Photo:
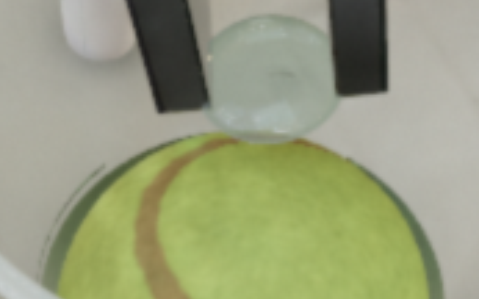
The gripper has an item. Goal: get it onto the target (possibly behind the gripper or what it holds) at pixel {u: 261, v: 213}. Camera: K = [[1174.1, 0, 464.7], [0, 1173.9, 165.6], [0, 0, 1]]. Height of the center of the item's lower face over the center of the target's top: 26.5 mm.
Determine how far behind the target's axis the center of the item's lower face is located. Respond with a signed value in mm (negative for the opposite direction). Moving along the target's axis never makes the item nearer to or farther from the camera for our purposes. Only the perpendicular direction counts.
3
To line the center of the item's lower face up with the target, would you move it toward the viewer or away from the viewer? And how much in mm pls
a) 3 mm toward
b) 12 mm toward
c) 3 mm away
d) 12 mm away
a
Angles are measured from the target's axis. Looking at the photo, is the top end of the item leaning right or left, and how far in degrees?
Left, 10°
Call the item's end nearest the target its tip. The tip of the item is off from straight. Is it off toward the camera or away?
away
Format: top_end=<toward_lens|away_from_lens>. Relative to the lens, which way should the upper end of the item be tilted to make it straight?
top_end=away_from_lens
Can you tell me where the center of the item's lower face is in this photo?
[272, 90]
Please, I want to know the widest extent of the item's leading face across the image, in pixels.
144 px
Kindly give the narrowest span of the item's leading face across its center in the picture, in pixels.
114 px
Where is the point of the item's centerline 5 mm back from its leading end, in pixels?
[268, 69]
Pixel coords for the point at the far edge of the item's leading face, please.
[279, 34]
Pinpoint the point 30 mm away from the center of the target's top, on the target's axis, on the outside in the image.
[278, 94]
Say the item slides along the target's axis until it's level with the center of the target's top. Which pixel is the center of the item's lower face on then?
[258, 195]
